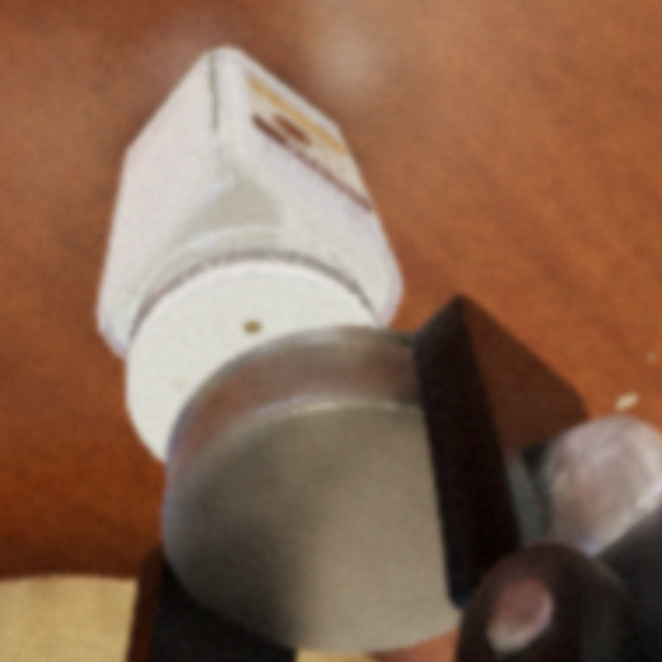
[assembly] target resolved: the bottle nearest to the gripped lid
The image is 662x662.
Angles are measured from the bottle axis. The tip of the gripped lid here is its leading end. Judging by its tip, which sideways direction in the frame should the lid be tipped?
Left
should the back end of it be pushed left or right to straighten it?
right
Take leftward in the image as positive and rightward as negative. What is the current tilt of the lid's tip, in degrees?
-7°
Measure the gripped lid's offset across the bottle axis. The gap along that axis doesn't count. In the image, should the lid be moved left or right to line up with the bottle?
Left
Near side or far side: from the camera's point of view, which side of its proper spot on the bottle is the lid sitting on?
Near side
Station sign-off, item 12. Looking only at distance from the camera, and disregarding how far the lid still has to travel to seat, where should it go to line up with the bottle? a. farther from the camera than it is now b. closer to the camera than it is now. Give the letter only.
a
